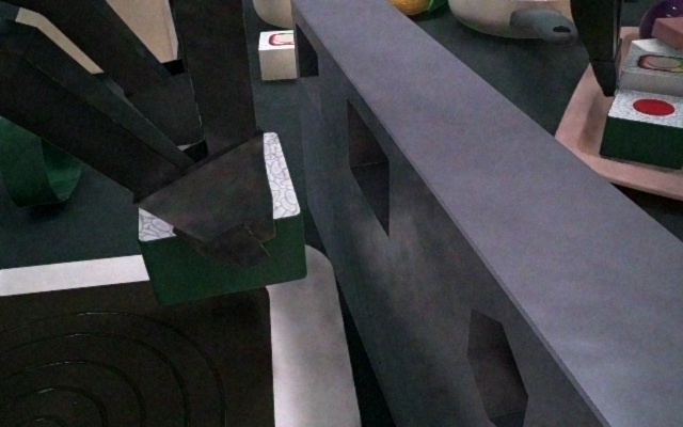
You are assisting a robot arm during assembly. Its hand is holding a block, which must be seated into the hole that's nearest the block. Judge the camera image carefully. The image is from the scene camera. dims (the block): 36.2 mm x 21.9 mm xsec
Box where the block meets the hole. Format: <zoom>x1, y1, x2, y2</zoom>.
<zoom>60, 30, 390, 360</zoom>
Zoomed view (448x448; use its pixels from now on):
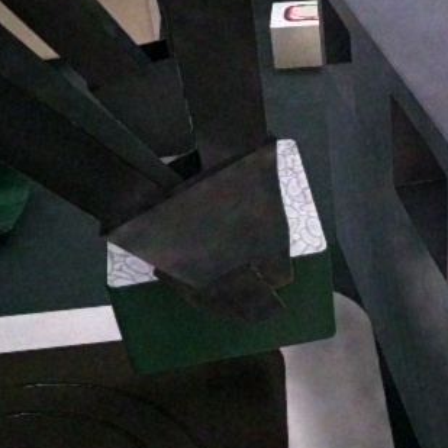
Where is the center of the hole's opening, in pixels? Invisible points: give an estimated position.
x=417, y=182
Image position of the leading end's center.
x=316, y=233
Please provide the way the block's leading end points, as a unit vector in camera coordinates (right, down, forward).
[0.97, -0.17, 0.17]
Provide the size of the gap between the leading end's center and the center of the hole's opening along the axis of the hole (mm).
20.5 mm
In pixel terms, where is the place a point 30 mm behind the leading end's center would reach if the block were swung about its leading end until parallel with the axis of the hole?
x=155, y=260
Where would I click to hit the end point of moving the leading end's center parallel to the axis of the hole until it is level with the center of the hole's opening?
x=419, y=215
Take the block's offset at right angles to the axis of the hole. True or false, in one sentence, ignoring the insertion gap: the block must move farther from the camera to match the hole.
False, it must not move farther from the camera.
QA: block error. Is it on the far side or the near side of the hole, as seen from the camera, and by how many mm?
Far side, 2.4 mm
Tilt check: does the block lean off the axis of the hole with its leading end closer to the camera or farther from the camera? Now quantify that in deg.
Closer, 1°
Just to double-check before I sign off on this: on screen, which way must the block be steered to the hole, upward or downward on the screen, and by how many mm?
Upward, 6.4 mm
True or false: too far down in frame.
True
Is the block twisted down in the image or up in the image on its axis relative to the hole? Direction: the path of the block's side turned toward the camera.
Down
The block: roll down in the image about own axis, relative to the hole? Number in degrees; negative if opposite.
7
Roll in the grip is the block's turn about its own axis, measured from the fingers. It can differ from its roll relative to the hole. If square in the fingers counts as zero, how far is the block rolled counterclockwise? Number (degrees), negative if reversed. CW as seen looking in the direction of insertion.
-9
